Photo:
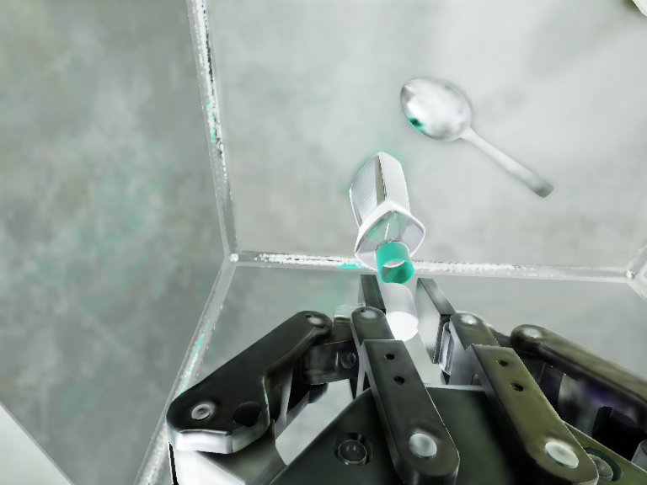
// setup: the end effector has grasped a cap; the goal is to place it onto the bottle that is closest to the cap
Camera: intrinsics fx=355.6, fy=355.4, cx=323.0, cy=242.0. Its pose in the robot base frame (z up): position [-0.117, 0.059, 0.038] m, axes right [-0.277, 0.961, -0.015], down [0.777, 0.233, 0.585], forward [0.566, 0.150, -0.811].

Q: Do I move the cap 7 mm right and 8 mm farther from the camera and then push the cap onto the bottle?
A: Not yet. Tilt the cap's rear end 2.1° closer to the camera, pivoting on its leading end. Then make that move, and push it straight on.

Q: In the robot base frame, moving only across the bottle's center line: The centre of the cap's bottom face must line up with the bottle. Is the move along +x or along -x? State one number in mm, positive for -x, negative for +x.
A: -3

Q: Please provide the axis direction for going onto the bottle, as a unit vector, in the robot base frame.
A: [0.00, 0.00, -1.00]

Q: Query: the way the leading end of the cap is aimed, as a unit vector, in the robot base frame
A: [-0.02, -0.03, -1.00]

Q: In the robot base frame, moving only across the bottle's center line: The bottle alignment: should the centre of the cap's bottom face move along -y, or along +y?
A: +y

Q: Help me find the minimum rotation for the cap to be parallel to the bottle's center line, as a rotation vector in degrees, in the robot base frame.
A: [2, -1, 0]
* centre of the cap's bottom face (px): (388, 299)
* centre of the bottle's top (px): (395, 272)
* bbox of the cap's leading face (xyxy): [364, 282, 412, 315]
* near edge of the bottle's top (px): (393, 258)
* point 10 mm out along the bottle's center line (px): (398, 284)
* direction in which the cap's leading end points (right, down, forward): [-0.01, -0.61, 0.79]
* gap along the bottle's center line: 27 mm
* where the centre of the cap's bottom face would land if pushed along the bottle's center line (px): (381, 264)
